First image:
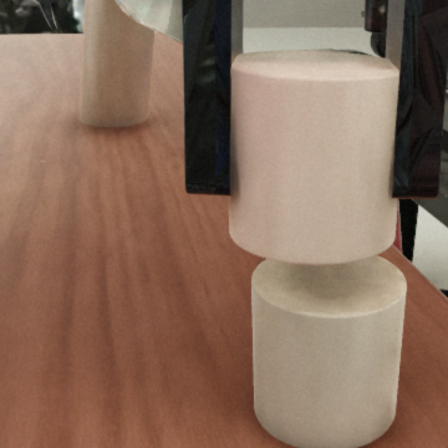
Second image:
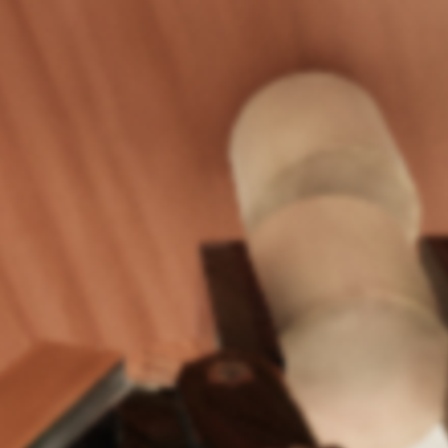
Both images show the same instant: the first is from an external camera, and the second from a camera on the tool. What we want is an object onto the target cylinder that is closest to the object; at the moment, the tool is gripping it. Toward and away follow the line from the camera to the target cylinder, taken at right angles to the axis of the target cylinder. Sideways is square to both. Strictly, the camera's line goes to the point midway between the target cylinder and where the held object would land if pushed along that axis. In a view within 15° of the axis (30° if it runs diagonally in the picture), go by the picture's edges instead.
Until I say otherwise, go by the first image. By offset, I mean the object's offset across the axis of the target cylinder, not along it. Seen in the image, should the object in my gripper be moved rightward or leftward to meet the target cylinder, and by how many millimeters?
Rightward, 3 mm

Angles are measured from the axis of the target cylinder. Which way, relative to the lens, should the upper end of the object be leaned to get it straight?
Toward the lens

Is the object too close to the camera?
Yes.

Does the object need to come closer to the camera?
No.

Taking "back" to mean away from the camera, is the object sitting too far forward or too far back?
too far forward
